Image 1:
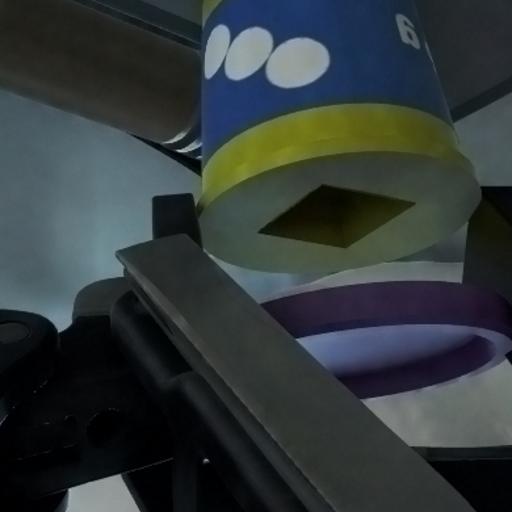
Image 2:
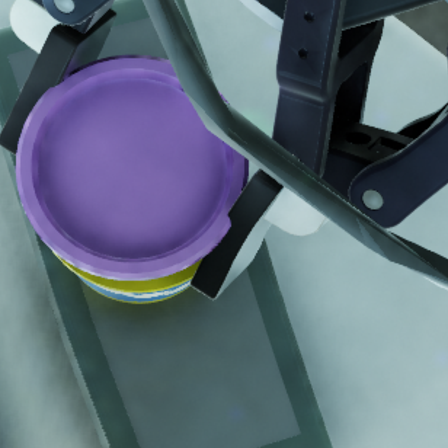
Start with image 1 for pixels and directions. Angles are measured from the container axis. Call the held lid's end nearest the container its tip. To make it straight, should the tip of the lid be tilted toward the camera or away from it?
The tip should be tilted 2° away from the camera.

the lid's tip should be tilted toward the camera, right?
no

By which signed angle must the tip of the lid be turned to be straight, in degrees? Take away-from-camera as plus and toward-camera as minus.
+2°

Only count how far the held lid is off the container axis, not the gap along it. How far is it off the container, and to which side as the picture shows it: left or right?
1.1 mm to the left

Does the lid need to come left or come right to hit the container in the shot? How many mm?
Right, 1.1 mm

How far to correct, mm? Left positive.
-1.1 mm
